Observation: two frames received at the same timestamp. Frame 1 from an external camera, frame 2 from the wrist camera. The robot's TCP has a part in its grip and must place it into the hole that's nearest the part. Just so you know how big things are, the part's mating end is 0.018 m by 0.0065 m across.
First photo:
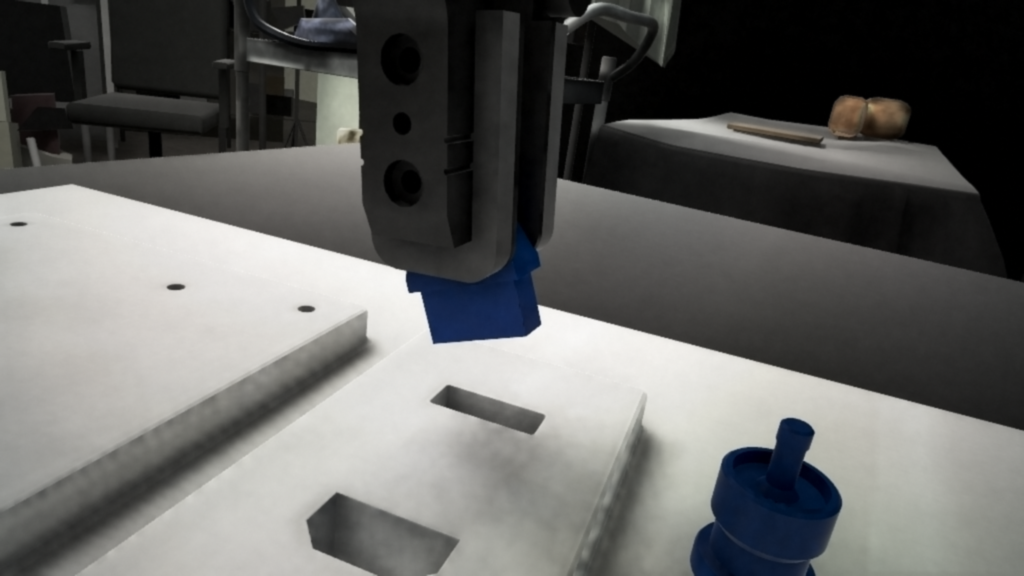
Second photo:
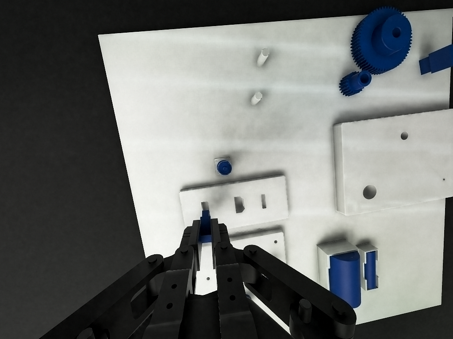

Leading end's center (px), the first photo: [486, 334]
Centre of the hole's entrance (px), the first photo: [488, 408]
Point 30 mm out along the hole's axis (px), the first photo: [510, 245]
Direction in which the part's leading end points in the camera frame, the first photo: [0.21, 0.96, 0.18]
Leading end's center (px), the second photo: [206, 217]
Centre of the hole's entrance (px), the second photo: [205, 210]
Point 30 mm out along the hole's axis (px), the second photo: [205, 222]
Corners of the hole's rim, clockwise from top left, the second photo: [200, 202], [208, 201], [210, 218], [203, 219]
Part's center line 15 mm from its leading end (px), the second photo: [206, 228]
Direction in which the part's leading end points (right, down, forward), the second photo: [-0.11, -0.47, 0.87]
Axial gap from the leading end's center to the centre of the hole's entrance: 13.9 mm
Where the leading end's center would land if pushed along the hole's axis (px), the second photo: [206, 211]
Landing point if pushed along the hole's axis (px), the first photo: [477, 405]
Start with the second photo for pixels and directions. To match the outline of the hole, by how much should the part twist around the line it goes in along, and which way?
Anticlockwise, 5°.
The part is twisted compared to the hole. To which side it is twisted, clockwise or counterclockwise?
Clockwise
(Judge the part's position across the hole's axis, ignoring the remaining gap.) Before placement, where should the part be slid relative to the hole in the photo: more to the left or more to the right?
It should be slid more to the left.
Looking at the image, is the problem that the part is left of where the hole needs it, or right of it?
It's right of it.
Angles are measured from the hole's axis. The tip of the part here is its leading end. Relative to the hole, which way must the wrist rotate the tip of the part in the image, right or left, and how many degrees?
Right, 3 degrees
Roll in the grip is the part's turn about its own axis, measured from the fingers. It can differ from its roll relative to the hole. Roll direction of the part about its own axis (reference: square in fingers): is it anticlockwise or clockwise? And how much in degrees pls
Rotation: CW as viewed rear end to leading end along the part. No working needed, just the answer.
1° anticlockwise
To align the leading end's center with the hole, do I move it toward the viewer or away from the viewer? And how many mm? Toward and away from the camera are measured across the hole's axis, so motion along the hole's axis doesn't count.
1.8 mm toward
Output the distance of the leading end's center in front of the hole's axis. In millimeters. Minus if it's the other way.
-1.8
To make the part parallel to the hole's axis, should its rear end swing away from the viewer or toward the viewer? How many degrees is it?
21° toward
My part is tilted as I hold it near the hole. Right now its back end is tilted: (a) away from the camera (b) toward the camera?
a
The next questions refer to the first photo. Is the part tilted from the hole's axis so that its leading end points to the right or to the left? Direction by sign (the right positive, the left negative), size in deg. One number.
20
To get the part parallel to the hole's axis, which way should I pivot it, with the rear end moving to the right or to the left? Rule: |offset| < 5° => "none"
Right
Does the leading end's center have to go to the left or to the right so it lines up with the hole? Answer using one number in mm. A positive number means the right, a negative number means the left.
2.0
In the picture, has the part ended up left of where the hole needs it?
Yes
